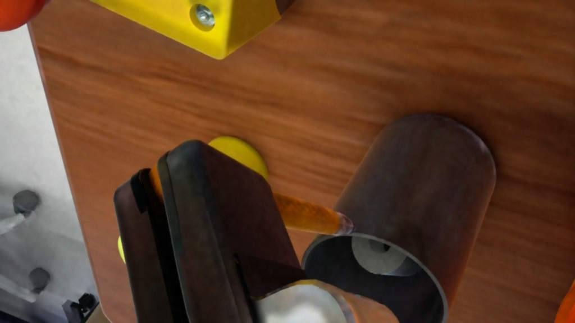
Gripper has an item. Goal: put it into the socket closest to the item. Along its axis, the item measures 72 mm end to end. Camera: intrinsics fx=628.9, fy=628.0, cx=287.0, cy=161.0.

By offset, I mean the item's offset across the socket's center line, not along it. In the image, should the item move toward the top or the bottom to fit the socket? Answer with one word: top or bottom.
bottom
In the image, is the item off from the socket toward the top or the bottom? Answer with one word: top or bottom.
top
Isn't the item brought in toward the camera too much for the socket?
Yes
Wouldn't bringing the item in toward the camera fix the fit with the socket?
No
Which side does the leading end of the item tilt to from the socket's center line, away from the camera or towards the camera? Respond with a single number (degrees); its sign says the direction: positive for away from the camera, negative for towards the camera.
4
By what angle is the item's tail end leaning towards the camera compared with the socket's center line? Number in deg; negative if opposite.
4
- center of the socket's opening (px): (379, 241)
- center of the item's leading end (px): (349, 227)
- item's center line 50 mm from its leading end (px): (240, 201)
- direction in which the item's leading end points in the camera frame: [0.47, 0.18, 0.87]
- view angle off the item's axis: 23°
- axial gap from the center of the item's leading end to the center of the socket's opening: 32.3 mm
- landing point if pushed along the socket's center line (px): (400, 237)
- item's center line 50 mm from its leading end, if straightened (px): (224, 200)
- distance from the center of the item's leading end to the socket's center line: 6.4 mm
